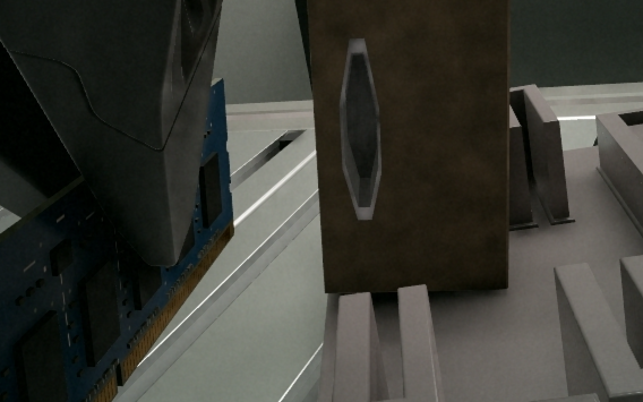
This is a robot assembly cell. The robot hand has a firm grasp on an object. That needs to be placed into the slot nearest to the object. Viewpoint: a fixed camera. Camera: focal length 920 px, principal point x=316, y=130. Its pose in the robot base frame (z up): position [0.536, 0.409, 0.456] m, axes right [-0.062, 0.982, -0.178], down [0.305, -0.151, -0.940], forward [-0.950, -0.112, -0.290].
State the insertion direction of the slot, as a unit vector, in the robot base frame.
[-1.00, 0.00, 0.00]

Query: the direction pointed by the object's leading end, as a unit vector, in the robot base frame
[-0.99, 0.12, -0.06]

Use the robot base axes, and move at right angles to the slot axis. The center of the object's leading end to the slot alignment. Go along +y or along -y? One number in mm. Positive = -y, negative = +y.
-23.6

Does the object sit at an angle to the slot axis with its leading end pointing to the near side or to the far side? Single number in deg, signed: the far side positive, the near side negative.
0

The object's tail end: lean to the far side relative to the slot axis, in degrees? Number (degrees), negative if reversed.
0

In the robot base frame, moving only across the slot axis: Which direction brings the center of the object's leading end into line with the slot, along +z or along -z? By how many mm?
-z, 6.2 mm

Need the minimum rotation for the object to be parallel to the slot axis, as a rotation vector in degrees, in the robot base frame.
[0, 3, 7]

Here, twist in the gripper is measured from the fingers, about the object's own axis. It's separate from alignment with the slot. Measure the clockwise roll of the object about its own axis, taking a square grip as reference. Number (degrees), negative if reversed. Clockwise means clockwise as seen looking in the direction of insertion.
1

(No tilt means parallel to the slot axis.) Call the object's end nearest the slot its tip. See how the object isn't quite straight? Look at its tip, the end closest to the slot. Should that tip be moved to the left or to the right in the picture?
Left

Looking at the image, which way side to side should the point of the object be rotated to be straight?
Left
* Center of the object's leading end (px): x=225, y=157
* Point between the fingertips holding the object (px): x=141, y=247
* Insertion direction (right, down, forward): [0.06, -0.31, 0.95]
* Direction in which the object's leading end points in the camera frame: [0.19, -0.26, 0.95]

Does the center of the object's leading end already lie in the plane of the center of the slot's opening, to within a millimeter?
No
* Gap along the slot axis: 22.6 mm
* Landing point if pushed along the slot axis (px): x=242, y=121
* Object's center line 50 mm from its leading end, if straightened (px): x=166, y=284
